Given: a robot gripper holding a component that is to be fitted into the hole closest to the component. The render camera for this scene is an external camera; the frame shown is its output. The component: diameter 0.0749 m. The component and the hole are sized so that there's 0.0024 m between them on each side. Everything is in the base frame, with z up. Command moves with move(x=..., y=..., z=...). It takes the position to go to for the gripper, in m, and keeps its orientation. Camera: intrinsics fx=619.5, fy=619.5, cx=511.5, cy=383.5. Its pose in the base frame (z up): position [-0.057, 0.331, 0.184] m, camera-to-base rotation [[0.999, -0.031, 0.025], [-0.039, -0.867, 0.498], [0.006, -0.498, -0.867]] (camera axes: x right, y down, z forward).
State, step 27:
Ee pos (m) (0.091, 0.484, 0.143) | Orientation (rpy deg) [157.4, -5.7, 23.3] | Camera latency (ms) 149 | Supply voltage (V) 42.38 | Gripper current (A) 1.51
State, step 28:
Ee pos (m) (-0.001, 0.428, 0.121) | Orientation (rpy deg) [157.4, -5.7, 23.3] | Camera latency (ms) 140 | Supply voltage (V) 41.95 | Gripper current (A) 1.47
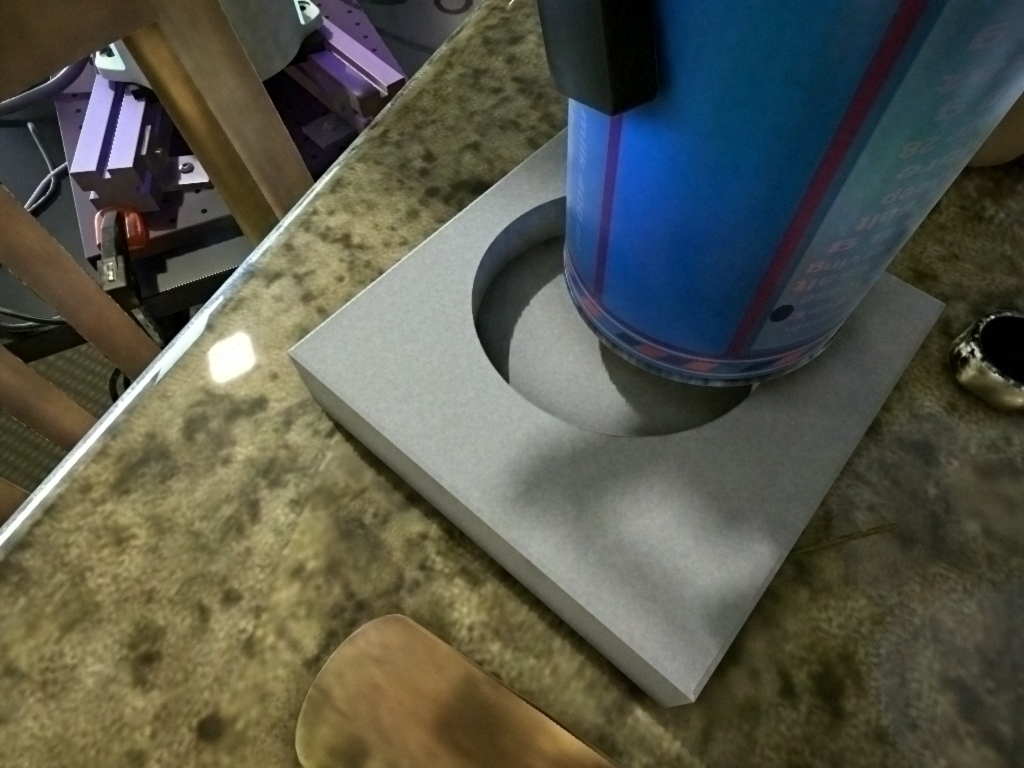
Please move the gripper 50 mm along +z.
move(x=-0.001, y=0.428, z=0.171)
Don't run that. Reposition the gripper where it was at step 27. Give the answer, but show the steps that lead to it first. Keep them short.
Now at (-0.001, 0.428, 0.121)
Move by (0.092, 0.056, 0.022)
x: -0.001 + 0.092 = 0.091
y: 0.428 + 0.056 = 0.484
z: 0.121 + 0.022 = 0.143
So: move(x=0.091, y=0.484, z=0.143)
